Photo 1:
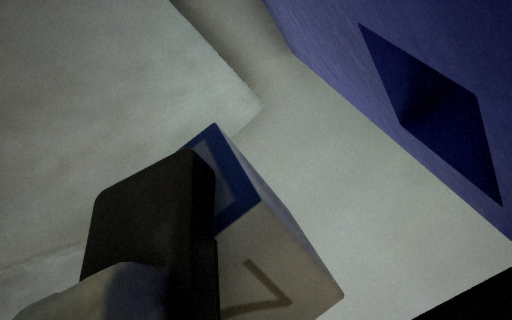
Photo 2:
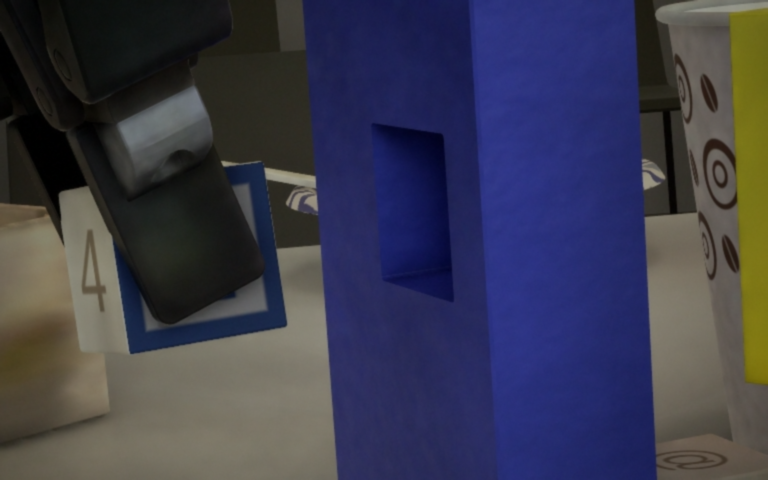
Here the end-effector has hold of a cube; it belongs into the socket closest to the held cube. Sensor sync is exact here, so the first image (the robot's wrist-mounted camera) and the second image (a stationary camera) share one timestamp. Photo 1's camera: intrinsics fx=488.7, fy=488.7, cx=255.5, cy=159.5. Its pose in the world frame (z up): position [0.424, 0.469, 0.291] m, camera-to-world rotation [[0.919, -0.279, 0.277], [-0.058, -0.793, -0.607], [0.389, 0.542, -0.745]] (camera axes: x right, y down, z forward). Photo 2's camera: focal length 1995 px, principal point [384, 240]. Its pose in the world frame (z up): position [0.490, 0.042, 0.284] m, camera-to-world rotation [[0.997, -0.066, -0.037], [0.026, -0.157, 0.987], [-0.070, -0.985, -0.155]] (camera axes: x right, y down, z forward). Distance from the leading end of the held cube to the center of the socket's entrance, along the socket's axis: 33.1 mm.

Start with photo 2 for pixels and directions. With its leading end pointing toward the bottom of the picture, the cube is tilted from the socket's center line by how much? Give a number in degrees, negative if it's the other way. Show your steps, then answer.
Leading end at [246, 246]
30 mm back along its center line: [91, 271]
If it were straight, that would be at [90, 268]
The difference has a component of 2.6 px toward the bottom of the picture
At about 5.6 px/mm, that's 2.6 / 5.6 = 0.5 mm
Its back end leans asin(0.5 / 30) = 1° that way, so its leading end points toward the top of the picture
=> -1
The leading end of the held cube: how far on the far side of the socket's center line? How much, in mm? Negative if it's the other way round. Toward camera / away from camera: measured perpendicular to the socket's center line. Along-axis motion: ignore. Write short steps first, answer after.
Photo 2: leading end at [246, 246], socket at [411, 210]
Photo 1: leading end at [277, 204], socket at [429, 113]
Let g be the gap along the axis, d the offset away from photo 2's camera, and s the offset downward in photo 2
s ≈ 2.5 mm
In photo 2 it looks 31.1 mm out along the axis: 0.91 g + 0.43 d = 31.1
In photo 1 it looks -3.5 mm across the axis (down is positive): -0.76 d - 0.65 s = -3.5
Solving: g = 33.0 mm, d = 2.5 mm
=> 2.5
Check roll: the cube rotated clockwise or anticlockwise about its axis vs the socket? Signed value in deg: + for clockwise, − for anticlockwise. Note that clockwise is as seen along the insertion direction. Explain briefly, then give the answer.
Across its leading end, its midline runs from [234, 166] to [258, 327]
Matched to the socket, that would run from [239, 166] to [254, 326]
So it's rolled about 9° anticlockwise
=> -9
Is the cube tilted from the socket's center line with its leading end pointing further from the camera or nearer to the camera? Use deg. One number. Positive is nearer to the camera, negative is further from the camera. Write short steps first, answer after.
If it were straight, the cube would be seen about 70° from end-on
It's seen about 69° from end-on
Its back end leans 70 - 69 = 1° nearer to the camera, so its leading end points further from the camera
=> -1
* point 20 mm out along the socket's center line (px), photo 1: [344, 178]
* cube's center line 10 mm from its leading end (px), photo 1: [236, 236]
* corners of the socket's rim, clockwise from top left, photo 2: [371, 122], [443, 133], [454, 303], [381, 280]
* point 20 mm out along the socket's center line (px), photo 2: [315, 223]
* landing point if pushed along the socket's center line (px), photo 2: [407, 224]
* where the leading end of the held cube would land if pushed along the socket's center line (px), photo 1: [416, 99]
